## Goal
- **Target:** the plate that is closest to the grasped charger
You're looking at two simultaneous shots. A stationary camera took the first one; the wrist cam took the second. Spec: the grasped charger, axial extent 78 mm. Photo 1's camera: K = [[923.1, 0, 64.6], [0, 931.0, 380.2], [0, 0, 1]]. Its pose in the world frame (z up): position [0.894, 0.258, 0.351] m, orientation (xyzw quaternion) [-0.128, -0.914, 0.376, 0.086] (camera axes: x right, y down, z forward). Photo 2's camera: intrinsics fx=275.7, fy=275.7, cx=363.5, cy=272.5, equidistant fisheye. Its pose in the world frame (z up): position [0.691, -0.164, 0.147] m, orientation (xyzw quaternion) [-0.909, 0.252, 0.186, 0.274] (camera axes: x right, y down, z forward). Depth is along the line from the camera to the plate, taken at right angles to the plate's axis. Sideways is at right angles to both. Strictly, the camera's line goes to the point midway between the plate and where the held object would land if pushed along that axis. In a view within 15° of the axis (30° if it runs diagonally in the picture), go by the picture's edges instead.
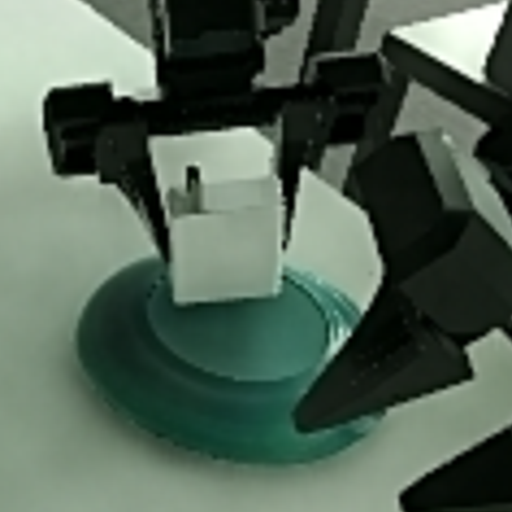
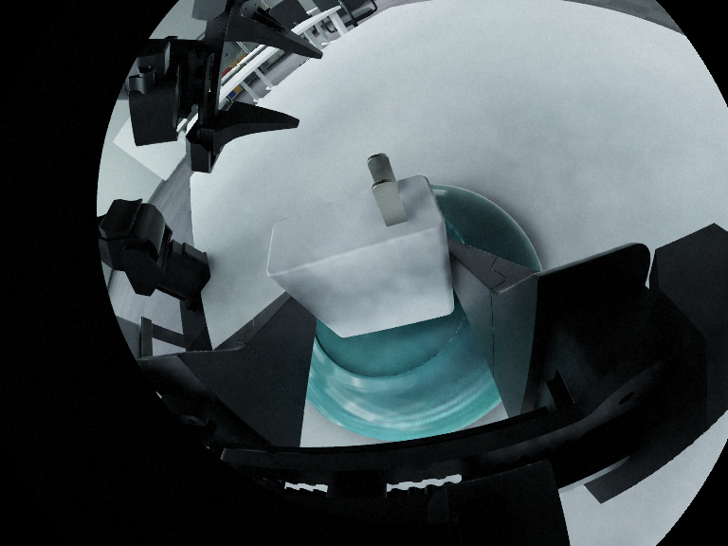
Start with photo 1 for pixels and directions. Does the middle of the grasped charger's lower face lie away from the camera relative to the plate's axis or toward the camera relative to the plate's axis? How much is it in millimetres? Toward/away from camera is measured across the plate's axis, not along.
14.6 mm away
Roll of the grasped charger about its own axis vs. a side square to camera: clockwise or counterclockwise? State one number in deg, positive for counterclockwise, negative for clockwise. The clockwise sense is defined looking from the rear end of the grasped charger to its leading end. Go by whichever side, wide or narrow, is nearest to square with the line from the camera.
8
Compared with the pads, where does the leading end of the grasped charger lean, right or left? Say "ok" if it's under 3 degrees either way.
ok
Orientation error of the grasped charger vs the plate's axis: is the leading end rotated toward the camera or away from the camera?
Away
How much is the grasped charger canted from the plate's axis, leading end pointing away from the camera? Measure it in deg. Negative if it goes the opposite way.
6
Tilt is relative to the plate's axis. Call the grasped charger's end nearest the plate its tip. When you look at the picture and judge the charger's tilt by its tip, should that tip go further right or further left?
The tip should go further left.
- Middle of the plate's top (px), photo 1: [235, 317]
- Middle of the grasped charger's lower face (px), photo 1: [223, 284]
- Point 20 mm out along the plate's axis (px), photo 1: [242, 289]
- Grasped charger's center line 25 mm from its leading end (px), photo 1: [224, 250]
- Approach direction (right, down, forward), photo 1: [-0.06, 0.71, 0.70]
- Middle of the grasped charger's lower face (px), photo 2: [392, 303]
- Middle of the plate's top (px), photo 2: [384, 284]
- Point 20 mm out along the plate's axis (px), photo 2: [367, 269]
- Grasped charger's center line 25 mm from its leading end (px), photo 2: [378, 279]
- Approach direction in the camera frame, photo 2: [0.48, 0.40, 0.78]
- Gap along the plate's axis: 9.2 mm
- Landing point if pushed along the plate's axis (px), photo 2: [398, 309]
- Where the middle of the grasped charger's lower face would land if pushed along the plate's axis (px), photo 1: [220, 297]
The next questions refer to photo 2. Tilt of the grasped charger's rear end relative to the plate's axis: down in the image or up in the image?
Up
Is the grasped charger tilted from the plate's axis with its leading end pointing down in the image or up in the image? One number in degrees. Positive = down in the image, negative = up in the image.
10
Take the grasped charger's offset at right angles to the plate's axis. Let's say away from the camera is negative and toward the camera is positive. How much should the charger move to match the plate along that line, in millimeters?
-17.3 mm
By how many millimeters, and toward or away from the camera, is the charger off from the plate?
17.3 mm toward the camera.
